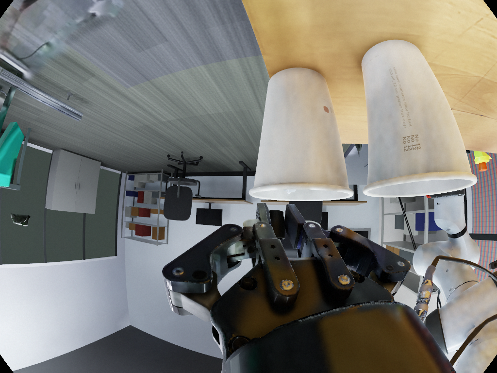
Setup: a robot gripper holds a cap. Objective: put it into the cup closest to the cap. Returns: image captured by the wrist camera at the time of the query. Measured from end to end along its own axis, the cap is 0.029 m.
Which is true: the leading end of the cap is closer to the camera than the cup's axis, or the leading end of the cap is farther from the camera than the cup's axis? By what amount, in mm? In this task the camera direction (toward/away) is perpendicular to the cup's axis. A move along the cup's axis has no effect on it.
Can't tell exactly from this view: probably between 15.0 mm closer and 13.0 mm farther. A closer look or another angle would help.

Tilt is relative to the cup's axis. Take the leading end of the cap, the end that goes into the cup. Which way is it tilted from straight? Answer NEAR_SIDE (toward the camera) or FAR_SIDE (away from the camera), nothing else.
FAR_SIDE

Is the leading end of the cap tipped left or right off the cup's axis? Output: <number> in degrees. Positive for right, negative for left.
-3

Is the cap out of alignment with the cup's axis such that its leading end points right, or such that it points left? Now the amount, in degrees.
3° left

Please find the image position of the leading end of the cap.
(274, 211)

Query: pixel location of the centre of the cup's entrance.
(301, 196)

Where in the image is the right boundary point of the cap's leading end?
(283, 211)

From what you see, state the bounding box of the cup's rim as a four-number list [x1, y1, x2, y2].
[252, 189, 349, 200]

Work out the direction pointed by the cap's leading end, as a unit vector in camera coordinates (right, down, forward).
[0.03, -0.94, 0.35]

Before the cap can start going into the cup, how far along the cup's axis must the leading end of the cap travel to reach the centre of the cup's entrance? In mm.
13.3 mm

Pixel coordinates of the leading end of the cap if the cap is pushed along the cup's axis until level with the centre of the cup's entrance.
(274, 196)

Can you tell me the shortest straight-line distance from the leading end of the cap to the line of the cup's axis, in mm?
23.3
